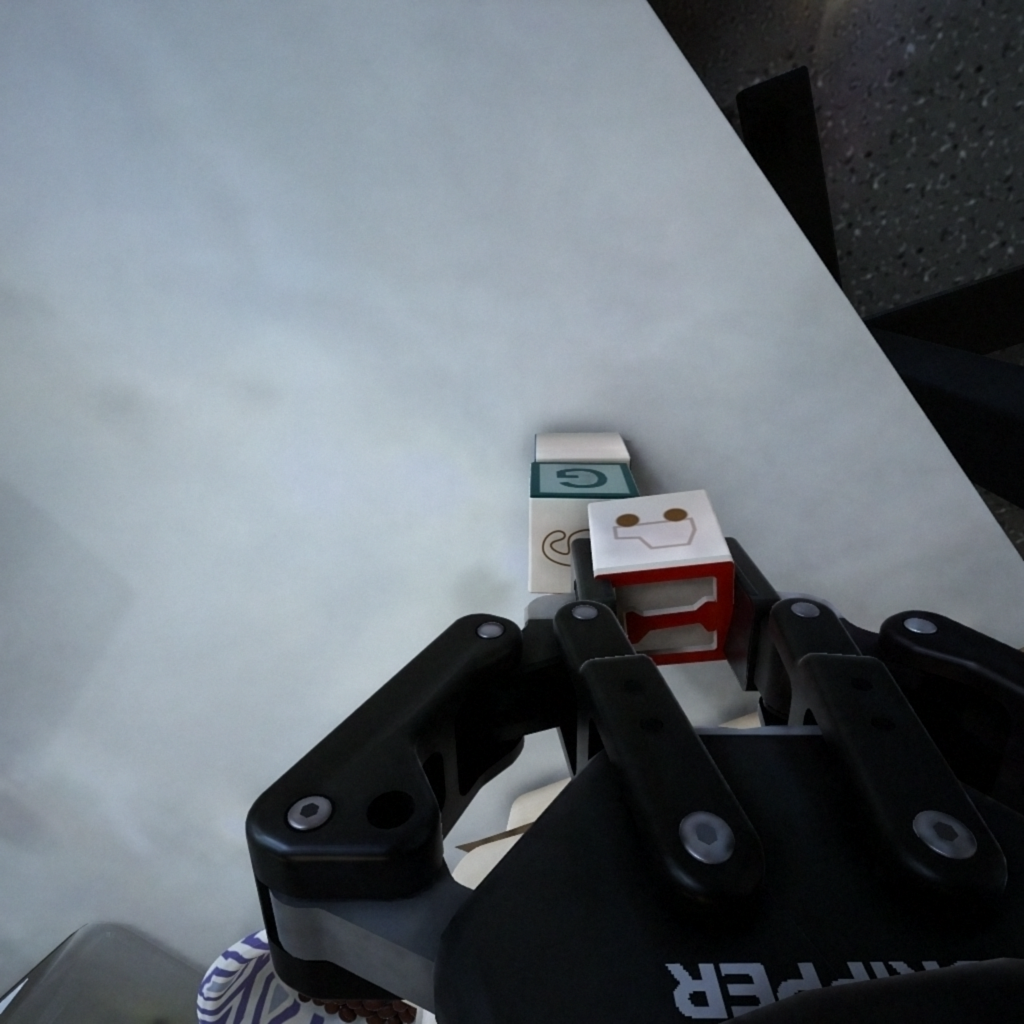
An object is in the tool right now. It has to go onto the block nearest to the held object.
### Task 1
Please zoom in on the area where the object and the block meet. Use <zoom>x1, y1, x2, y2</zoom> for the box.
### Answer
<zoom>470, 330, 910, 770</zoom>
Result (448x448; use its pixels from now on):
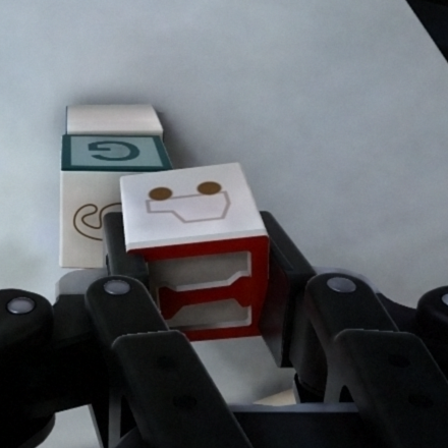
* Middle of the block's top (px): [115, 221]
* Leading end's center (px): [182, 215]
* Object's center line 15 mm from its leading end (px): [190, 252]
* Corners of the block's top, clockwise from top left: [59, 168], [176, 170], [167, 271], [58, 269]
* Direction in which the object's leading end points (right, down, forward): [0.05, -0.55, 0.83]
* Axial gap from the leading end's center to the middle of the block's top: 3.6 mm
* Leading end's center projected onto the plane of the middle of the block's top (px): [180, 209]
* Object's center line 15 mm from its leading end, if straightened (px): [192, 242]
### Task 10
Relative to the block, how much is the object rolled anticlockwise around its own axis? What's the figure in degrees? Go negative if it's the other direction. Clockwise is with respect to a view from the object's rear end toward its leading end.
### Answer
9
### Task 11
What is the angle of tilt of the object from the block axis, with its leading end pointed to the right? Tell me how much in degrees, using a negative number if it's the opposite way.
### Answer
4
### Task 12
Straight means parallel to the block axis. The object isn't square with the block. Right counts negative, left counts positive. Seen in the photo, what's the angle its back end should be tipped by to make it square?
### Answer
-4°
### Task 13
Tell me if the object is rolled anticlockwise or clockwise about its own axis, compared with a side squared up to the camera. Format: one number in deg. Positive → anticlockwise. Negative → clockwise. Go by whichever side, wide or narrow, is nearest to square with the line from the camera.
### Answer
-6
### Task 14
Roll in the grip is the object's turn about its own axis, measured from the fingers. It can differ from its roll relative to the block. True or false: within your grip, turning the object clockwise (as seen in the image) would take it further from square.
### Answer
False
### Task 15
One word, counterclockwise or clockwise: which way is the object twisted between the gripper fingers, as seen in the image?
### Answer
counterclockwise
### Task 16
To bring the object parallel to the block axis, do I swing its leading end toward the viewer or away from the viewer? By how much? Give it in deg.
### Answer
10 deg away
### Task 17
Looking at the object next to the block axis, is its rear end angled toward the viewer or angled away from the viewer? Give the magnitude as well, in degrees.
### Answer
10 deg away
